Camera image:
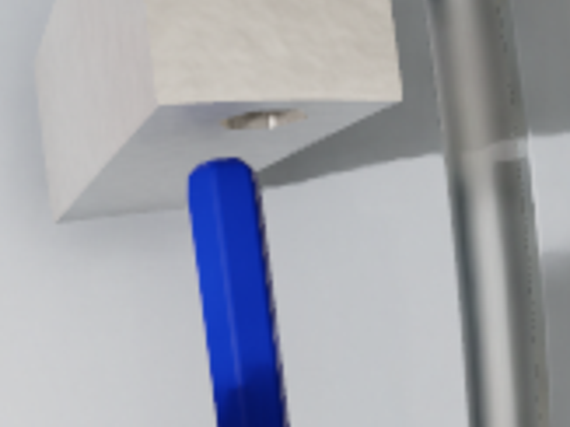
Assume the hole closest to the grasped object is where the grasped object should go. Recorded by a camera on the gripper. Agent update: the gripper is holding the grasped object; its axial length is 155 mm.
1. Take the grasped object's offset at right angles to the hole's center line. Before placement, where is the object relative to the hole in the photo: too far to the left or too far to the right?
It's too far to the left.
